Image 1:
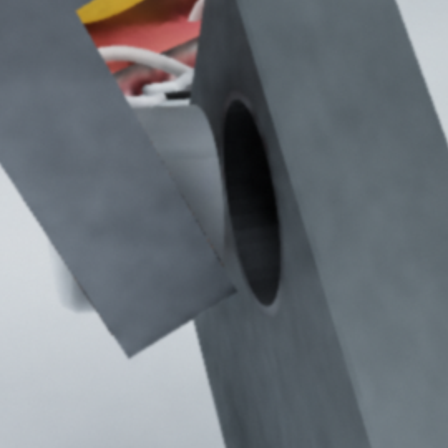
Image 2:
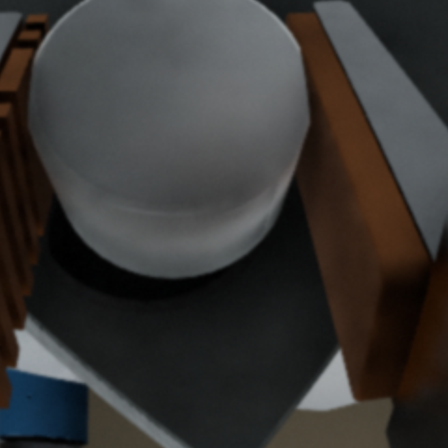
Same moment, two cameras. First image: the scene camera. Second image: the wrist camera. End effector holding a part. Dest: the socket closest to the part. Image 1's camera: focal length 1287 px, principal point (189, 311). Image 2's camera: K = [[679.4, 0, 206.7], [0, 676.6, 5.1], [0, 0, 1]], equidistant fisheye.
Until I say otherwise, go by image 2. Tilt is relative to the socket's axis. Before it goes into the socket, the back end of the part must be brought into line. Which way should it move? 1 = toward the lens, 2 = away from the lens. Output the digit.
2
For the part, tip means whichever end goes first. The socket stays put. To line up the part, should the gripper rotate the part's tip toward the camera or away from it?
Rotate the tip 6° toward the camera.
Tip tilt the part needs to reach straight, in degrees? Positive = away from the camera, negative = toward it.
-6°
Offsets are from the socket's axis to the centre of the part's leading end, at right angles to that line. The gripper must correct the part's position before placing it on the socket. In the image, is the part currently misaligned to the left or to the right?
To the right
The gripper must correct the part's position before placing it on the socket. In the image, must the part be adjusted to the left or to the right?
To the left
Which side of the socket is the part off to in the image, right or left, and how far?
Right, 3.3 mm
